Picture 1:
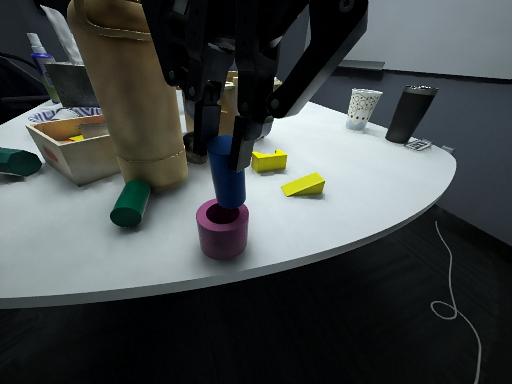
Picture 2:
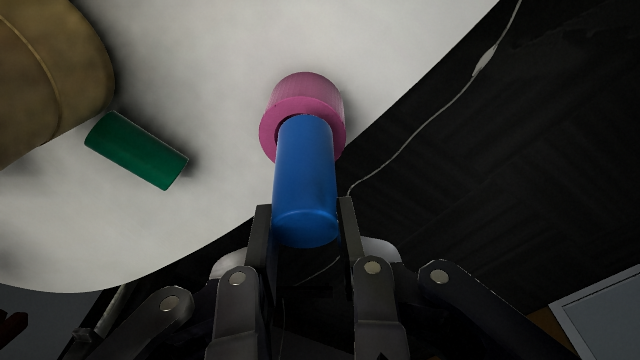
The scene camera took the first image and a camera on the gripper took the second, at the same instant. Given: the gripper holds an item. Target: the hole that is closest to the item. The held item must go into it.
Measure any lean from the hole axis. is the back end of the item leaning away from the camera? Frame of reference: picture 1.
no
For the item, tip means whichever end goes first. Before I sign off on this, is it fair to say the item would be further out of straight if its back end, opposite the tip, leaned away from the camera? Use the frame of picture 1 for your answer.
No
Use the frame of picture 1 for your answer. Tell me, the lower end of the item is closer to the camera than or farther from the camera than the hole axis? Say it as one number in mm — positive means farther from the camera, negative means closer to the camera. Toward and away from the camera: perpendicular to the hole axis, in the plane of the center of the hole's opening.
+5.7
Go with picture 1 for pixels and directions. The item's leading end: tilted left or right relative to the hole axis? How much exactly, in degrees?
4 degrees right
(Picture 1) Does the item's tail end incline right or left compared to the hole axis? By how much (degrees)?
4 degrees left
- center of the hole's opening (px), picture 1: x=223, y=212
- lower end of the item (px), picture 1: x=231, y=198
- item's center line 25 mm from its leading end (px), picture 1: x=229, y=179
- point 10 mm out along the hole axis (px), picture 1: x=222, y=204
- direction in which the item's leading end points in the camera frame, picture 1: [-0.02, 0.70, 0.71]
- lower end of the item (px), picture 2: x=305, y=135
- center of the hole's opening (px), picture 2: x=302, y=138
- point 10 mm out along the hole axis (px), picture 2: x=301, y=147
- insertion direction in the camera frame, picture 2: [0.02, -0.61, 0.79]
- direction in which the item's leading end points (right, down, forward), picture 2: [-0.04, -0.75, 0.66]
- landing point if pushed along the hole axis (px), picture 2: x=306, y=123
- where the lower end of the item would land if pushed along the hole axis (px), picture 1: x=231, y=208
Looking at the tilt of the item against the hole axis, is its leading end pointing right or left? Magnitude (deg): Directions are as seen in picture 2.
5 degrees left
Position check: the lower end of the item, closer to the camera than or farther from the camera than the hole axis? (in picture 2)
closer
